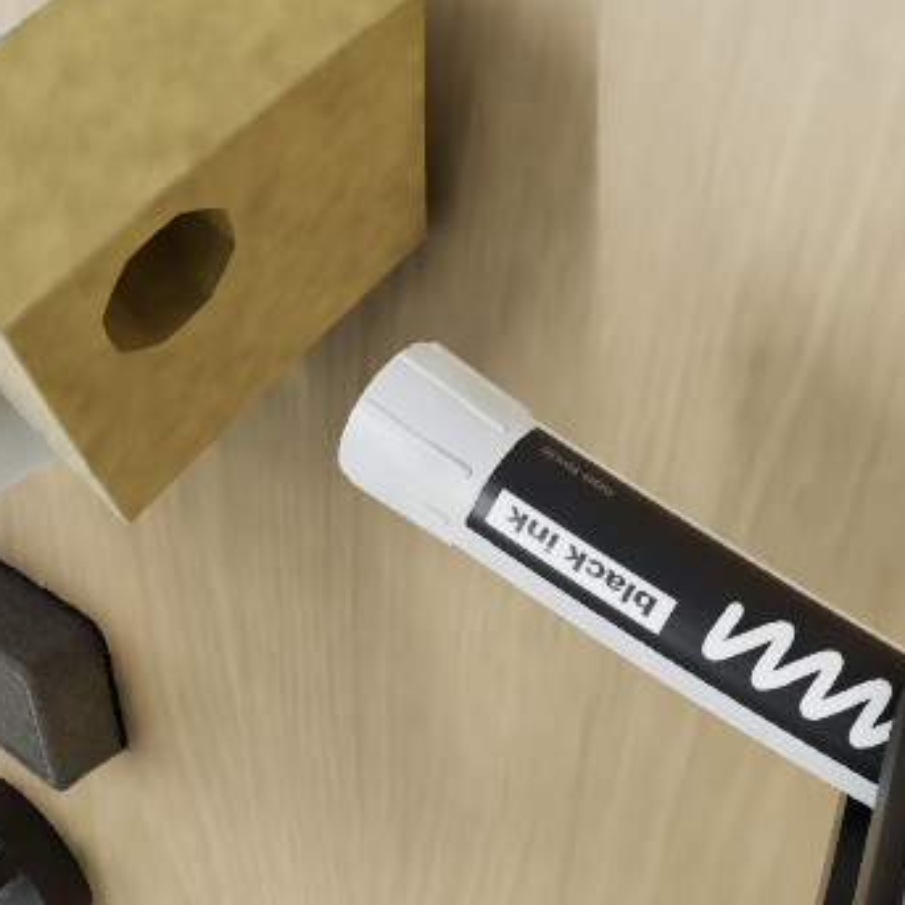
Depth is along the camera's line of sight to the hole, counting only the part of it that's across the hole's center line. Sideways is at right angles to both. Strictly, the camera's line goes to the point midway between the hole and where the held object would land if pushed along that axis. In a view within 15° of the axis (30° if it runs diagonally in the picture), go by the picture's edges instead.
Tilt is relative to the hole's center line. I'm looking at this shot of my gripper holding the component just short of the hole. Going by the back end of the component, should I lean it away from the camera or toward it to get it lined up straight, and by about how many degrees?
Away from the camera, 3°
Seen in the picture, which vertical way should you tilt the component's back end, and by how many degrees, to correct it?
Down, 5°
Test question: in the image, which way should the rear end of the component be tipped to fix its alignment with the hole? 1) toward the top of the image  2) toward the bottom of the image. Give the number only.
2
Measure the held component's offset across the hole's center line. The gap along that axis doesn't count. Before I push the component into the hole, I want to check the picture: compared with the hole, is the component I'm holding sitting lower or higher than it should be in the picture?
higher
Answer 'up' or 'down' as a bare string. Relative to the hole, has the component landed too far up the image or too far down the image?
up
